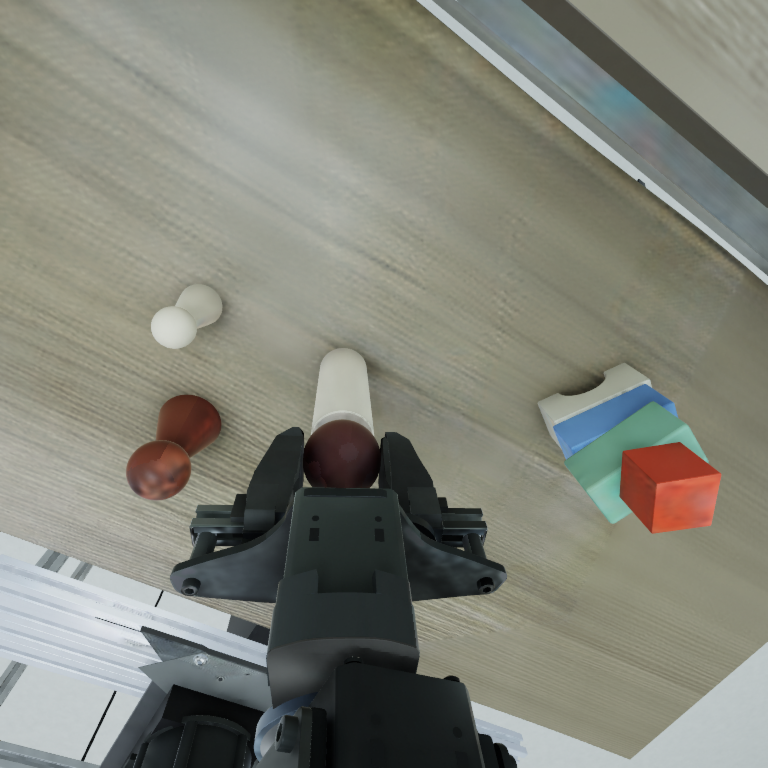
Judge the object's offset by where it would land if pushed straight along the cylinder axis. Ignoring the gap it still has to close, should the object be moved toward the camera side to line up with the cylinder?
No
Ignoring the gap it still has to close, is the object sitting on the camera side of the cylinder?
Yes
